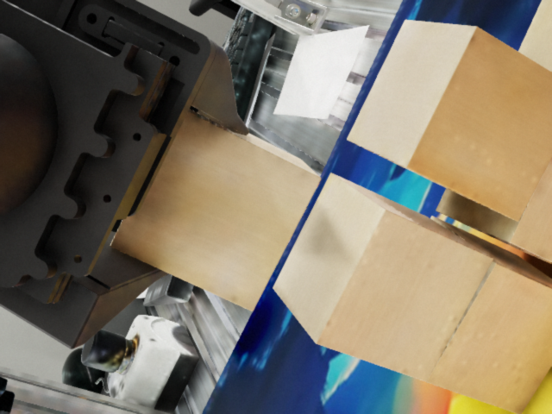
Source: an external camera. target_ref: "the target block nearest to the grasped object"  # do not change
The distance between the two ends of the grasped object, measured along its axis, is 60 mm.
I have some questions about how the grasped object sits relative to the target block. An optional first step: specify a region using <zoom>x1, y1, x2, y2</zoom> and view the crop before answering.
<zoom>90, 74, 430, 414</zoom>
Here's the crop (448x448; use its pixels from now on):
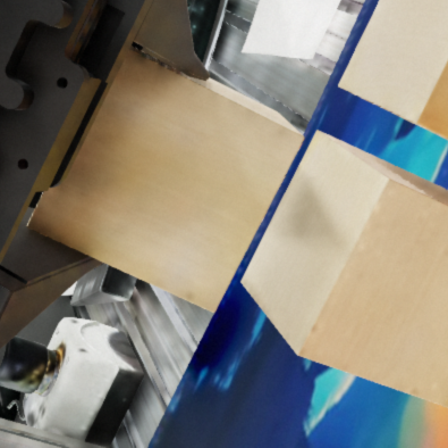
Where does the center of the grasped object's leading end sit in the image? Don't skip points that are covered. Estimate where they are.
[249, 205]
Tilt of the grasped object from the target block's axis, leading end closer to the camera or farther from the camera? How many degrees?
14 degrees closer
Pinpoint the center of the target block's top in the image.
[307, 234]
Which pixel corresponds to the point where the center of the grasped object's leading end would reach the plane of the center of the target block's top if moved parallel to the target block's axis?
[306, 229]
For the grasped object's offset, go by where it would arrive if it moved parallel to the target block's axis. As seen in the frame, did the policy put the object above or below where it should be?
Above
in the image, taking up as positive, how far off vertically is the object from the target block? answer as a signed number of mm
+2 mm
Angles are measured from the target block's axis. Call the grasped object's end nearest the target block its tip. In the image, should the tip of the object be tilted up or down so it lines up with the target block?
up
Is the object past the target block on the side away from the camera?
Yes
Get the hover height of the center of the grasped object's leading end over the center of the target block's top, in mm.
22
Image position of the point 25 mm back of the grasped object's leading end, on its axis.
[178, 171]
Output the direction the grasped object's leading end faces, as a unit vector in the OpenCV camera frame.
[0.89, 0.43, 0.17]
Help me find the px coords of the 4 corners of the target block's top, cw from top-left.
[316, 128], [389, 177], [296, 357], [239, 282]
